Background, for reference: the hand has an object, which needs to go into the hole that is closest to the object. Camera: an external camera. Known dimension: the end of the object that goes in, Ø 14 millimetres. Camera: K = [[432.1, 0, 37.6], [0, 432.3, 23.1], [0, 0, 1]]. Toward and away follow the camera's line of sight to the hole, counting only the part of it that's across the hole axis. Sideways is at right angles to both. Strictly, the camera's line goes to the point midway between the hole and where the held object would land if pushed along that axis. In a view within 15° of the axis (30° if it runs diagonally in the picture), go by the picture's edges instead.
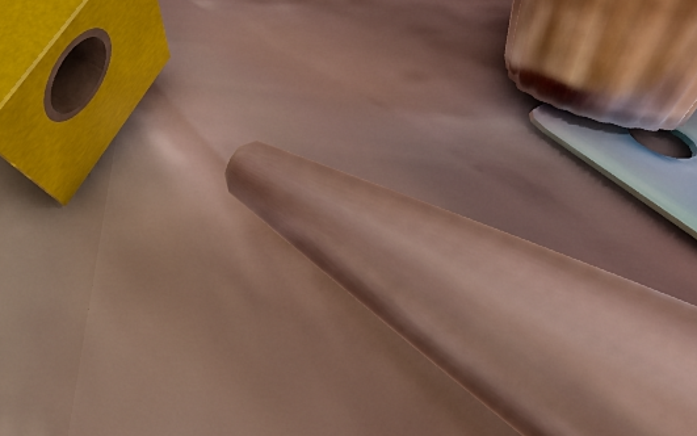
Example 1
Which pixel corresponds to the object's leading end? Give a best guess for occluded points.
(229, 158)

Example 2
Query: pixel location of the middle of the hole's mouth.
(79, 75)

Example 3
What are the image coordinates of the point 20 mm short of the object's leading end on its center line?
(395, 254)

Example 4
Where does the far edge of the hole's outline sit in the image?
(96, 85)

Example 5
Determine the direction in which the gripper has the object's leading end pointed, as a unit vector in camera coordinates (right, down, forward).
[-0.70, -0.38, 0.60]

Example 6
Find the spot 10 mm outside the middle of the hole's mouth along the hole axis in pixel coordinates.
(123, 101)

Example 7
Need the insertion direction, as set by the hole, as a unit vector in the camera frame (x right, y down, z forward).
[-0.71, -0.38, 0.60]

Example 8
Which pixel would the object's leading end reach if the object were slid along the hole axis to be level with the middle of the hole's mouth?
(78, 70)

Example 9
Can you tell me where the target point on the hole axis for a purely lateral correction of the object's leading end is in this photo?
(229, 163)

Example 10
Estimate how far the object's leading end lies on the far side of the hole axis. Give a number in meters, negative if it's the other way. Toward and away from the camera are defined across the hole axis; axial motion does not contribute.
-0.0016

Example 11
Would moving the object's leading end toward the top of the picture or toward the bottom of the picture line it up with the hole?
Down

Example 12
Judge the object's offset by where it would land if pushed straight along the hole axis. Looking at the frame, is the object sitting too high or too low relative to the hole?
Too high

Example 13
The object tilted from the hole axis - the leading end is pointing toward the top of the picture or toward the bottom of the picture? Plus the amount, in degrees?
0°
